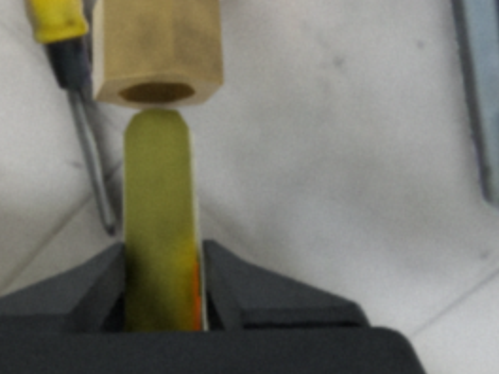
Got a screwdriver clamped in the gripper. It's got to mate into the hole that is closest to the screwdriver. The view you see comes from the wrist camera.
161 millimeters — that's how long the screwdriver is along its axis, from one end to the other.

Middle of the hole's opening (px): [156, 93]
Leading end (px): [157, 113]
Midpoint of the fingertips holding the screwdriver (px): [165, 262]
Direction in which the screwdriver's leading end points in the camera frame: [-0.02, -0.94, 0.33]
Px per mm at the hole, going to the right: 3.6
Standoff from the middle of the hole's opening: 5.1 mm
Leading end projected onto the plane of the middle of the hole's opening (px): [156, 95]
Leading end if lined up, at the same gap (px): [157, 111]
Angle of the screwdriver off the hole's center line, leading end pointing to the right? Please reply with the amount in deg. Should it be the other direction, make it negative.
0
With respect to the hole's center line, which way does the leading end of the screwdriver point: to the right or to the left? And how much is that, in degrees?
0°
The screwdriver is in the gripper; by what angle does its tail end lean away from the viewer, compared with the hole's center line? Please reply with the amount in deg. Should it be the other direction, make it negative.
-5
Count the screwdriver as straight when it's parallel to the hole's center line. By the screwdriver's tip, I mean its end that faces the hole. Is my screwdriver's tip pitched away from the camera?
Yes.
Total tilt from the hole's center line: 5°
